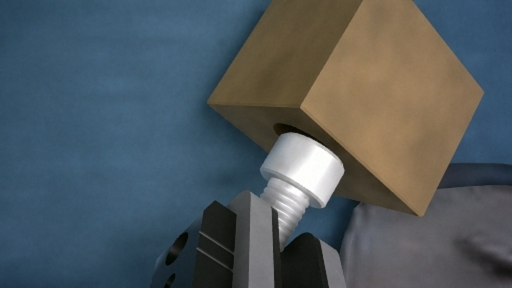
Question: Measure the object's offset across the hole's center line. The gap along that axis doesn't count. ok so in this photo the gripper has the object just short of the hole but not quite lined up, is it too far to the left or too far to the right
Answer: too far to the right
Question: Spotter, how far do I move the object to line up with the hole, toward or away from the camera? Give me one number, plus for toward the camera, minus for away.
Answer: -8.9 mm
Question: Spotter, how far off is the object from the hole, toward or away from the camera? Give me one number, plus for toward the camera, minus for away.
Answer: +8.9 mm
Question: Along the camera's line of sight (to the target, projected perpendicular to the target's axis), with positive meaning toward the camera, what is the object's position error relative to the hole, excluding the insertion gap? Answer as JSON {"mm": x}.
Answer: {"mm": 8.9}
